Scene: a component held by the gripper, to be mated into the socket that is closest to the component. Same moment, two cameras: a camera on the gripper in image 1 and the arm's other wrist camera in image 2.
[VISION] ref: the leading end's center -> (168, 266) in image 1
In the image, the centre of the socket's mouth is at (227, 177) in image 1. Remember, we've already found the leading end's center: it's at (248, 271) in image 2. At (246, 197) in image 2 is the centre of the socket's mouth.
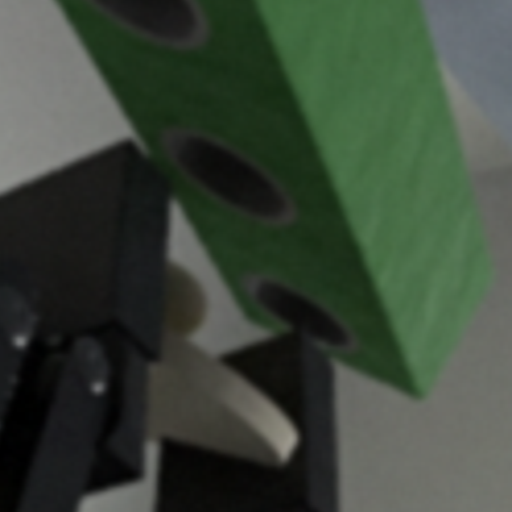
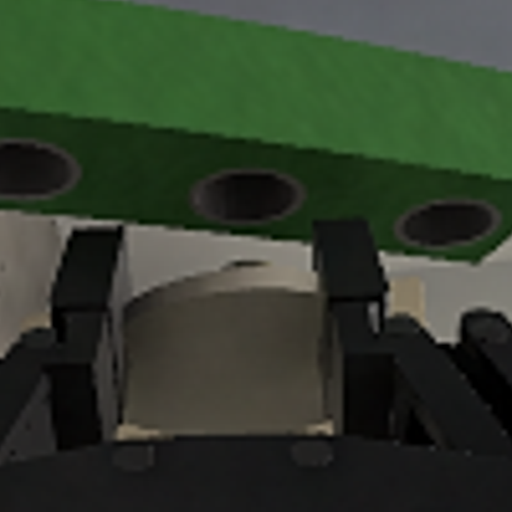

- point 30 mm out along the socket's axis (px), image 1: (77, 405)
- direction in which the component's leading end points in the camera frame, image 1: [0.49, -0.79, 0.37]
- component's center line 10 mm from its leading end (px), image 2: (251, 332)
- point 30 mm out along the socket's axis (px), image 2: (254, 388)
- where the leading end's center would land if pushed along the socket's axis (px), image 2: (245, 198)
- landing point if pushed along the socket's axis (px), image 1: (227, 176)

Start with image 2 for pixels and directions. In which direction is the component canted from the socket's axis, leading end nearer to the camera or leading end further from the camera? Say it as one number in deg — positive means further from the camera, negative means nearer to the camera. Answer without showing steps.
6
